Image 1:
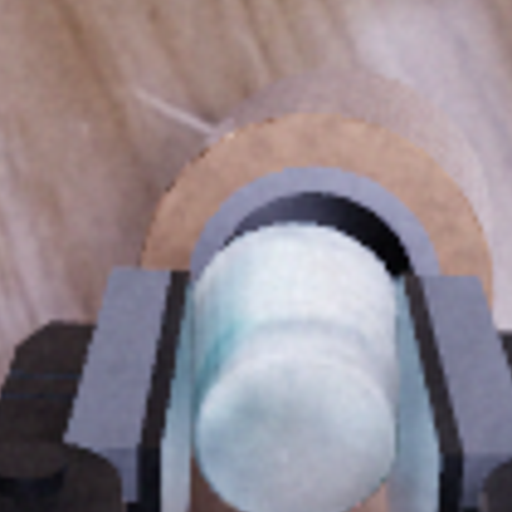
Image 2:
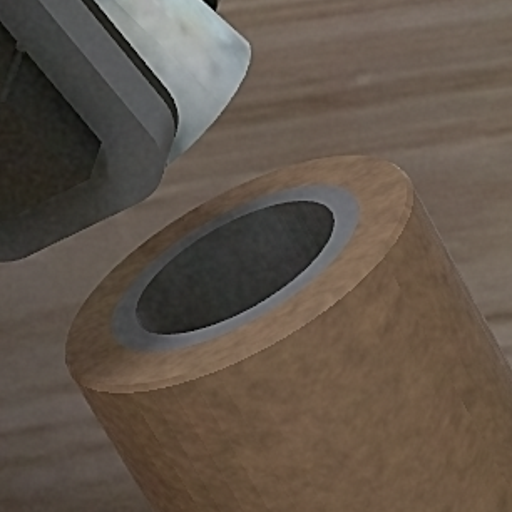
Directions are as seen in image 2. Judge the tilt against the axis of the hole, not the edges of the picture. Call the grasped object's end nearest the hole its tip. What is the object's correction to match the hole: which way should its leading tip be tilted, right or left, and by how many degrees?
Left, 14 degrees
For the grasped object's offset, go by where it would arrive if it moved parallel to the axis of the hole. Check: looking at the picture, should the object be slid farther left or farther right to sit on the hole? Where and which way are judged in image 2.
Farther left
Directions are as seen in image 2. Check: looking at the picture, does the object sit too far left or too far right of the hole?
Too far right
